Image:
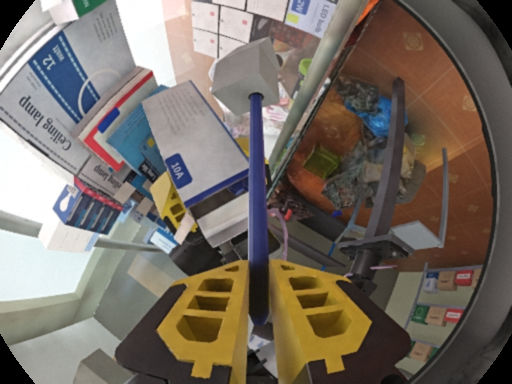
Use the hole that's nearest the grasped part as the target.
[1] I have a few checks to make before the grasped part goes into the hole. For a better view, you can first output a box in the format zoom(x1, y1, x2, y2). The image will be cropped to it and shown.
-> zoom(190, 50, 290, 150)
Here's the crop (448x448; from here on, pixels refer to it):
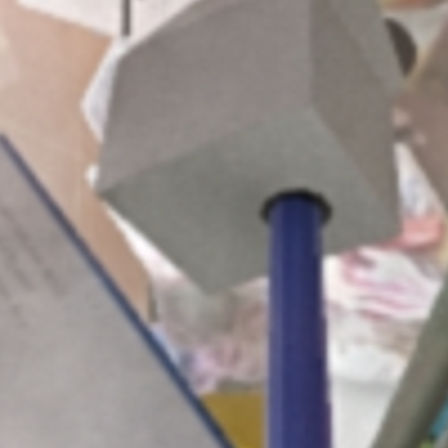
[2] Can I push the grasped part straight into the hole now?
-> Not yet. Tilt the grasped part's rear end 6 deg to the far side, pivoting on its leading end. Then push it straight in.
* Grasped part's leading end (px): (295, 215)
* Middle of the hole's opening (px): (296, 212)
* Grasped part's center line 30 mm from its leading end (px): (297, 362)
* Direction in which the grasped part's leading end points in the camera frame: [-0.01, -0.94, 0.35]
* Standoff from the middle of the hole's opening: 0.8 mm
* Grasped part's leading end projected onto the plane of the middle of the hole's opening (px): (295, 211)
